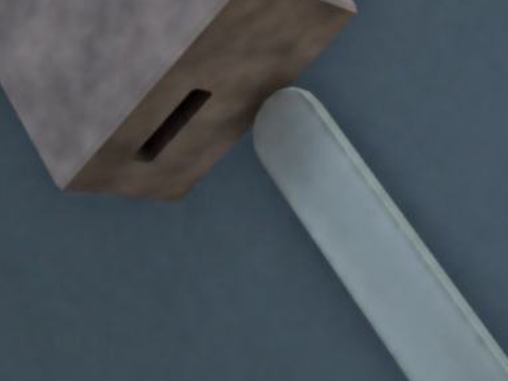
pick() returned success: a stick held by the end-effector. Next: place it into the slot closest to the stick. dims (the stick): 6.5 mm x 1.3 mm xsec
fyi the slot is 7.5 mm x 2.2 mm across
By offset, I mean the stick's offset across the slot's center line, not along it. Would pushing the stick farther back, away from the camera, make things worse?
Yes
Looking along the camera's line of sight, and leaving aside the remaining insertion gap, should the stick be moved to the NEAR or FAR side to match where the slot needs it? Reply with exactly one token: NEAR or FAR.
NEAR
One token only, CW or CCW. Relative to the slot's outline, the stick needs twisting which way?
CW
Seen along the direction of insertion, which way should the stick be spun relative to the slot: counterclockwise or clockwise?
It should be spun clockwise.
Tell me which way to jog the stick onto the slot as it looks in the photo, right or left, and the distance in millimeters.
Left, 7 millimeters
